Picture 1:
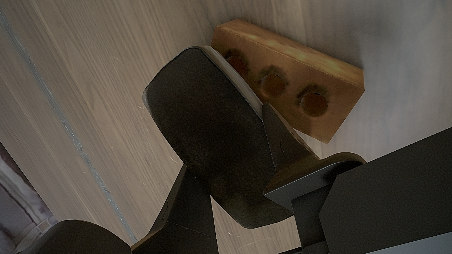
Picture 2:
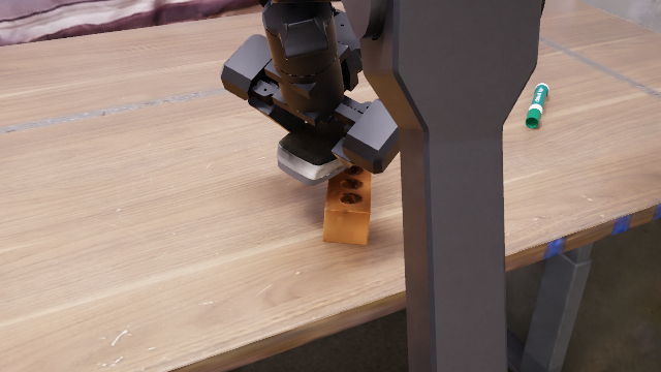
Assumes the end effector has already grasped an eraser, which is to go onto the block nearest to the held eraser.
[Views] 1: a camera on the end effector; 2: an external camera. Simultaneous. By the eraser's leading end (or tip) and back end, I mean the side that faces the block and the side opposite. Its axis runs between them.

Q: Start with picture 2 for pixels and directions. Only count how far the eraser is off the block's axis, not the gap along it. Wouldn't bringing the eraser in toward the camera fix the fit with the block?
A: Yes
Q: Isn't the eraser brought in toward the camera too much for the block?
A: No
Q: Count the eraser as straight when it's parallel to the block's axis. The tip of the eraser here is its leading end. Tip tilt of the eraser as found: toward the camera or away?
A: As found, the tip is tilted 3° away from the camera.
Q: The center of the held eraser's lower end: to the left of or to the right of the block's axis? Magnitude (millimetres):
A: left, 30 mm
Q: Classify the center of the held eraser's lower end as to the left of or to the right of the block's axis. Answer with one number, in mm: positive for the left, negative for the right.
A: 30
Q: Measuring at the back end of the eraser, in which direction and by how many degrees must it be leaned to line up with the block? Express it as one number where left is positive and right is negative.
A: +9°
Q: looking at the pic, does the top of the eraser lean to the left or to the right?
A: right
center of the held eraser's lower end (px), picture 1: (236, 131)
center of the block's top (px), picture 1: (272, 86)
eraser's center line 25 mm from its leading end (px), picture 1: (223, 147)
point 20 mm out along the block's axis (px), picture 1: (263, 97)
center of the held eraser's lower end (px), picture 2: (322, 158)
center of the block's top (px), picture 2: (349, 184)
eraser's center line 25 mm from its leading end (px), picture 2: (327, 138)
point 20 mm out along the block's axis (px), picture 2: (351, 167)
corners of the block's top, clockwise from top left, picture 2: (330, 158), (372, 161), (370, 212), (324, 209)
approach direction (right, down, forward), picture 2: [-0.06, 0.85, 0.52]
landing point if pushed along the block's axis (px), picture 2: (321, 178)
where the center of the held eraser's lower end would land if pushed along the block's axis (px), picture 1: (248, 116)
